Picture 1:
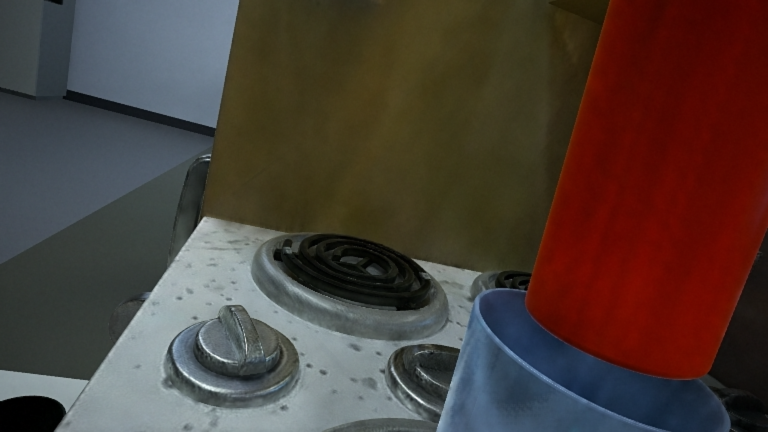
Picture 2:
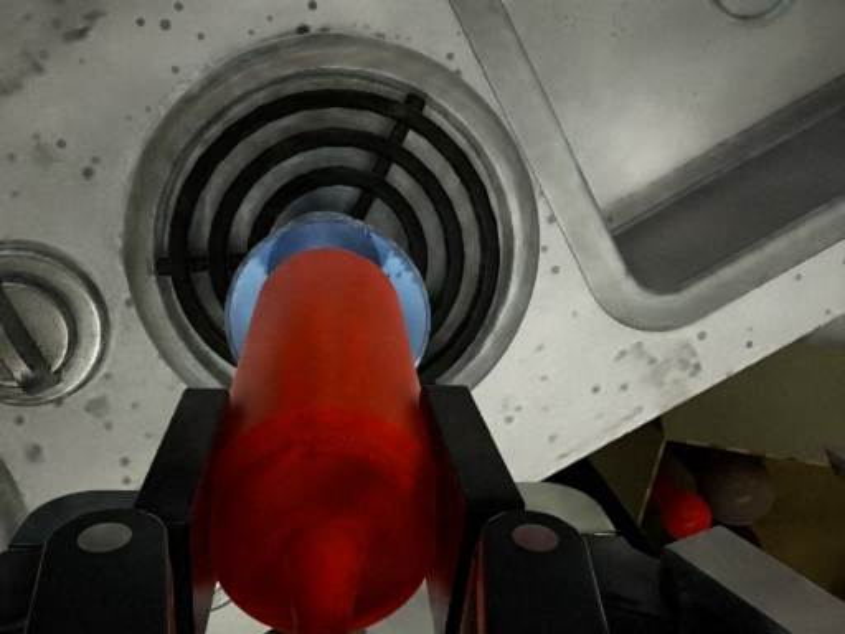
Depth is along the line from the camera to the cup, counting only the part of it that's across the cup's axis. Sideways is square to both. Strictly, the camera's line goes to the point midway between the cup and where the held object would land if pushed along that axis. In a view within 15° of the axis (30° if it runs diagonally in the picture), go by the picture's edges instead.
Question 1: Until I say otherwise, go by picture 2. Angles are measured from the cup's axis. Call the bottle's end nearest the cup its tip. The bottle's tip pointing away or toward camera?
toward
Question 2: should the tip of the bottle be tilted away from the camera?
yes
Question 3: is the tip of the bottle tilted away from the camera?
no
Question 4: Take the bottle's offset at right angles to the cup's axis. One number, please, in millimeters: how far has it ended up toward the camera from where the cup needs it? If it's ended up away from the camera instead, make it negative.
+2.1 mm
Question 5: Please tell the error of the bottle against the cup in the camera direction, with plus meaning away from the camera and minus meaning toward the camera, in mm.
-2.1 mm
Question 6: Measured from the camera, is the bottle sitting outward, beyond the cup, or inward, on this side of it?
Inward
